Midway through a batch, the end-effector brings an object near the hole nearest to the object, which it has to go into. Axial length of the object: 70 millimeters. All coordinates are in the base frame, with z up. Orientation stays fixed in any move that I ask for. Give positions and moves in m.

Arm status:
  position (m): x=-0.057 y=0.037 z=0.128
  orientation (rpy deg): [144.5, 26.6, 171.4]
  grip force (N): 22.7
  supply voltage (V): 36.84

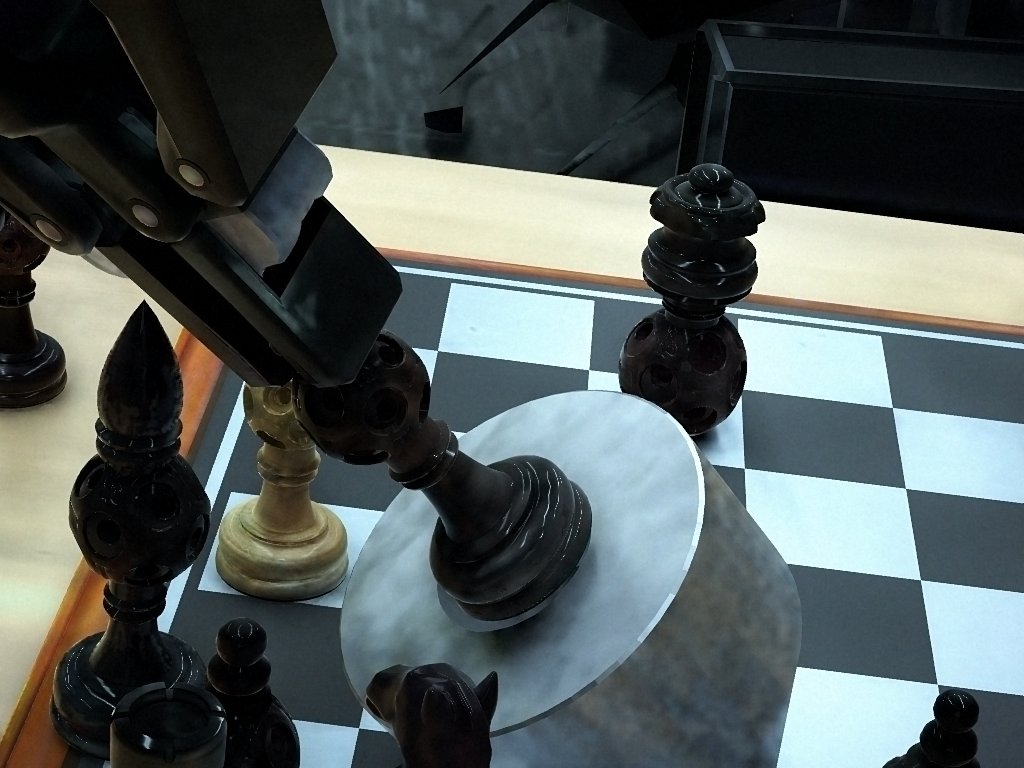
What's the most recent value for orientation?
[144.5, 26.6, 171.4]
